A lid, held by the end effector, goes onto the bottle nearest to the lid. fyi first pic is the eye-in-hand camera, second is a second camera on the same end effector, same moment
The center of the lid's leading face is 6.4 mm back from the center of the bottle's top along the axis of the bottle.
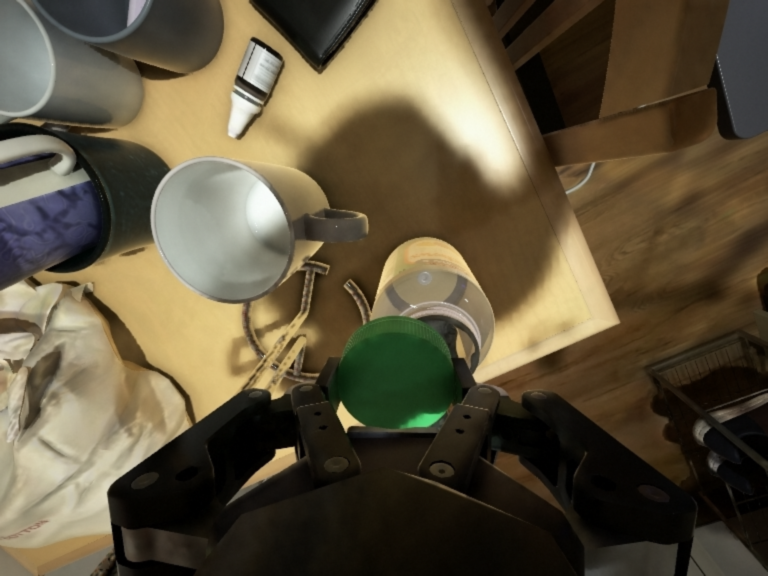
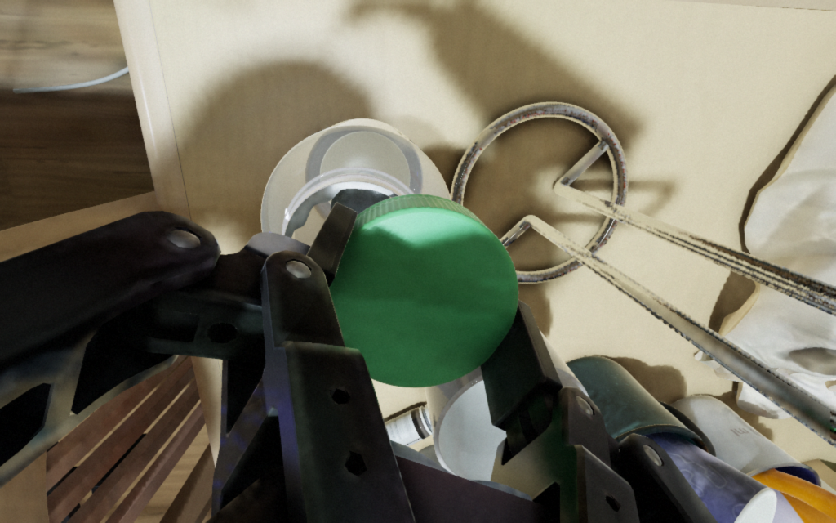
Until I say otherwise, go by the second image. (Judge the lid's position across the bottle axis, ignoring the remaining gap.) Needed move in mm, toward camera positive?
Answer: 9.1 mm
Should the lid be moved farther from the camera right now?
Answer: No
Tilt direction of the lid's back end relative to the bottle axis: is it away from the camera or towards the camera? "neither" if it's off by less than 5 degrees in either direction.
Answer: neither
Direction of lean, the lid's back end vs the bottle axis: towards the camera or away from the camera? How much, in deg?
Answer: towards, 1 degree
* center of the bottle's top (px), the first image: (434,355)
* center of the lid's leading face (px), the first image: (396,365)
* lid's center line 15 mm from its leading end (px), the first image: (395,381)
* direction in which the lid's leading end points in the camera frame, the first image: [0.06, -0.33, 0.94]
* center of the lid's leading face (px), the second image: (415,280)
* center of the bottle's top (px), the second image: (356,253)
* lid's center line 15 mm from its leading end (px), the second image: (420,300)
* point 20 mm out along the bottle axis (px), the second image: (354,277)
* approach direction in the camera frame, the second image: [-0.11, -0.37, 0.92]
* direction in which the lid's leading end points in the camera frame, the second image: [-0.10, -0.35, 0.93]
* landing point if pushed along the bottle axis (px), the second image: (413,273)
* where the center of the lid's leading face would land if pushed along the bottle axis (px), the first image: (396,359)
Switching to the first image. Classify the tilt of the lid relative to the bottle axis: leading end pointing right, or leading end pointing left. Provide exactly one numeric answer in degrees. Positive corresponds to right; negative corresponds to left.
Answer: -1
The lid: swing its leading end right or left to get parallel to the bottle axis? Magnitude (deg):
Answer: right, 1 degree
